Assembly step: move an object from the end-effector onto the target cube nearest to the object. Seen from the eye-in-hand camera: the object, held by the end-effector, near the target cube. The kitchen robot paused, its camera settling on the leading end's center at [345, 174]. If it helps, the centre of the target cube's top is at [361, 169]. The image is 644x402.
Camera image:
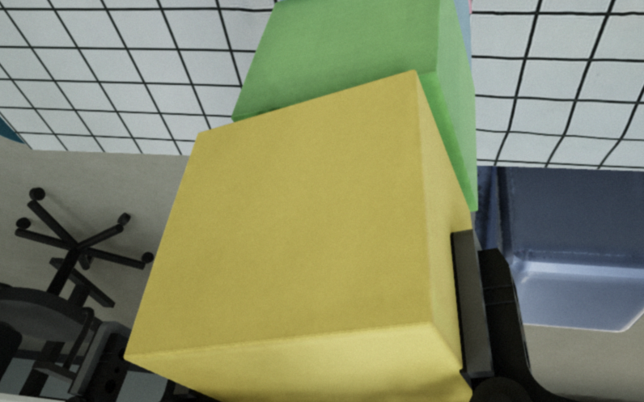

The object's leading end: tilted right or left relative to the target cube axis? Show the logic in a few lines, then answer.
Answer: Leading end at [345, 174]
50 mm back along its center line: [336, 312]
If it were straight, that would be at [320, 312]
The difference has a component of 15.0 px right
At about 3.55 px/mm, that's 15.0 / 3.55 = 4.2 mm
Its tail end leans asin(4.2 / 50) = 5° that way, so its leading end points left
=> Left
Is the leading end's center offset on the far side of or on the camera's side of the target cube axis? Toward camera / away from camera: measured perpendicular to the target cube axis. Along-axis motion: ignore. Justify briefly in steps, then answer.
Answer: Leading end at [345, 174], target cube at [361, 169]
Gap along the axis ≈ 7.8 mm
Pushed straight on, it lands at [348, 157]
Its miss has a component of 9.3 px towards the camera
Scale that way ≈ 1.77 px/mm
Offset = 9.3 / 1.77 = 5.3 mm
=> Camera's side
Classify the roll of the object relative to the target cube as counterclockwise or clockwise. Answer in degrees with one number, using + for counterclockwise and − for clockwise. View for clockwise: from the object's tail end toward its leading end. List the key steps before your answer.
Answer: Across its leading end, its midline runs from [256, 195] to [447, 151]
Matched to the target cube, that would run from [255, 194] to [448, 152]
So it's rolled about 1° counterclockwise
=> 1
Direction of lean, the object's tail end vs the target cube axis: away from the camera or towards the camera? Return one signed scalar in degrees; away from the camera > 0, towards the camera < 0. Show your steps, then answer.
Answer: If it were straight, the object would be seen about 52° from end-on
It's seen about 51° from end-on
Its tail end leans 52 - 51 = 1° towards the camera, so its leading end points away from the camera
=> -1
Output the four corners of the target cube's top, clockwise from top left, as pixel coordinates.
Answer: [226, 119], [436, 73], [480, 212], [314, 230]
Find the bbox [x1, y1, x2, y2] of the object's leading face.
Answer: [197, 66, 470, 242]
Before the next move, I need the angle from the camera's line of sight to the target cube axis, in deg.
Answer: 51
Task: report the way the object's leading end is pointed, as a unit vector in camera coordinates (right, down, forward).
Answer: [0.04, -0.79, 0.61]
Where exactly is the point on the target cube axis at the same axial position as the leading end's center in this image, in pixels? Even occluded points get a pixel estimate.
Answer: [359, 186]
